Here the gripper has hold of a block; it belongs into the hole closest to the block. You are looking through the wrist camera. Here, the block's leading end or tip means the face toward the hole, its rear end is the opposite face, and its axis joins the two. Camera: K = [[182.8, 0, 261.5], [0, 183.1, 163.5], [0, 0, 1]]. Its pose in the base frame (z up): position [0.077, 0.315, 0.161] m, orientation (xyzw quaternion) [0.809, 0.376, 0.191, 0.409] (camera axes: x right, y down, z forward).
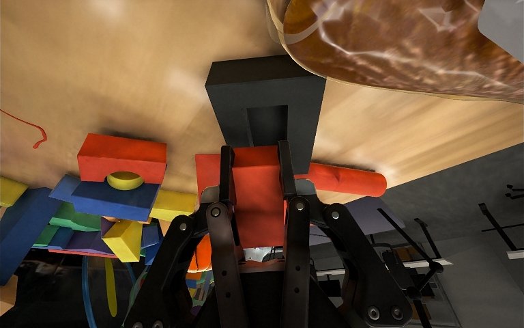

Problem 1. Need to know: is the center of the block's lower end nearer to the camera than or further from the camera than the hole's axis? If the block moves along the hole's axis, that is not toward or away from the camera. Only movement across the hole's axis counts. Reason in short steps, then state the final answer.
Leading end at [258, 184], hole at [267, 139]
Gap along the axis ≈ 39.1 mm
Pushed straight in, it lands at [258, 151]
Its miss has a component of 12.4 px further from the camera
Scale that way ≈ 0.67 px/mm
Offset = 12.4 / 0.67 = 18.5 mm
Answer: further
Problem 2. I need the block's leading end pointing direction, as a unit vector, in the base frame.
[0.33, -0.34, -0.88]
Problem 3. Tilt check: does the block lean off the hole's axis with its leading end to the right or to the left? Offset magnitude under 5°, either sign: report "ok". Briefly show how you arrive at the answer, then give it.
Leading end at [258, 184]
30 mm back along its center line: [259, 205]
If it were straight, that would be at [257, 216]
The difference has a component of 1.9 px to the right
At about 1.25 px/mm, that's 1.9 / 1.25 = 1.5 mm
Its rear end leans asin(1.5 / 30) = 3° that way, so its leading end points to the left
Answer: ok
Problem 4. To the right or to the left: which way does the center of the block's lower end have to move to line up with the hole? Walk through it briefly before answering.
Leading end at [258, 184], hole at [267, 139]
Gap along the axis ≈ 39.1 mm
Pushed straight in, it lands at [258, 151]
Its miss has a component of 9.5 px to the left
Scale that way ≈ 0.99 px/mm
Offset = 9.5 / 0.99 = 9.6 mm
Answer: right
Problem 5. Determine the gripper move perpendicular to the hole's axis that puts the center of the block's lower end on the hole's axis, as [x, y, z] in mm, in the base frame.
[-8.2, 19.1, 0.0]
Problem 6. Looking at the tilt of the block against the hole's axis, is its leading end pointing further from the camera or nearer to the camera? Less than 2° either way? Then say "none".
further
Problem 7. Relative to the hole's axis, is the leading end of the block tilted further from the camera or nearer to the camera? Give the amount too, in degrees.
28° further
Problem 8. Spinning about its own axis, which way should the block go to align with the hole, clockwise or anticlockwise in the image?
It should go anticlockwise.
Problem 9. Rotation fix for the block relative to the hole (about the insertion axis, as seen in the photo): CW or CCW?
CCW
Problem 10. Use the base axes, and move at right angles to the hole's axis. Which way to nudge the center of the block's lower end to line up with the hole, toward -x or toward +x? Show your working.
Move to the right ≈ 9.5 mm, along [0.64, 0.77, 0.00]
Move further from the camera ≈ -18.5 mm, along [0.77, -0.64, 0.00]
x: 9.5 × 0.64 + -18.5 × 0.77 = -8.2 mm
Answer: -x
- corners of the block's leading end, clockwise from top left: [233, 147], [277, 144], [278, 215], [241, 217]
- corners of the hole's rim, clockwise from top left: [241, 108], [287, 104], [286, 161], [253, 163]
